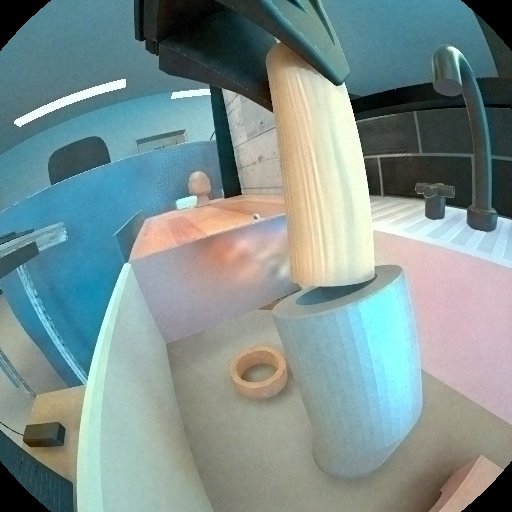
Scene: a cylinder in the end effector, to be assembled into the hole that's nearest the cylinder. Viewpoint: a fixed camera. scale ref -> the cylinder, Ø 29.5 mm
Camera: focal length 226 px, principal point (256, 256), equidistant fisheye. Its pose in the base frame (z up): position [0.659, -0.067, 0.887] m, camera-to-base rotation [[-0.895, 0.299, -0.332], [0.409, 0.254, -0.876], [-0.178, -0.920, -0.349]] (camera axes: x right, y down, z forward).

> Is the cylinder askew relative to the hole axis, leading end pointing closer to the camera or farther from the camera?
Farther
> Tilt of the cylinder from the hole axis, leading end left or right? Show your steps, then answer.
Leading end at (332, 276)
50 mm back along its center line: (317, 137)
If it were straight, that would be at (283, 149)
The difference has a component of 36.0 px right
At about 2.66 px/mm, that's 36.0 / 2.66 = 13.5 mm
Its rear end leans asin(13.5 / 50) = 16° that way, so its leading end points left
So: Left
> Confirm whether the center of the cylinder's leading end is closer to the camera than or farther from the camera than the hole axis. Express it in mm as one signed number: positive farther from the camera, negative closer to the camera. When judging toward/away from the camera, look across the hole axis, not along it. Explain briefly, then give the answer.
Leading end at (332, 276), hole at (336, 287)
Gap along the axis ≈ 4.2 mm
Pushed straight in, it lands at (336, 287)
Its miss has a component of 0.2 px farther from the camera
Scale that way ≈ 0.57 px/mm
Offset = 0.2 / 0.57 = 0.4 mm
So: 0.4
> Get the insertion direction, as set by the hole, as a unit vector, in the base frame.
[0.00, 0.42, -0.91]
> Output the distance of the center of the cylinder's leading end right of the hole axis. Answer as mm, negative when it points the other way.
0.0
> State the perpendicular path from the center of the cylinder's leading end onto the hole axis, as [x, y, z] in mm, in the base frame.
[0.2, 0.2, 0.1]
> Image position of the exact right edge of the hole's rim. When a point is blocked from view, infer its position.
(376, 273)
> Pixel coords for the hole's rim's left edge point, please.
(295, 300)
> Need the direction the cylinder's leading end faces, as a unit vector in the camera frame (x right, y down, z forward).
[0.09, 0.99, 0.08]
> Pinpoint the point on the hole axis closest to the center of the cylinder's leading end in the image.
(332, 276)
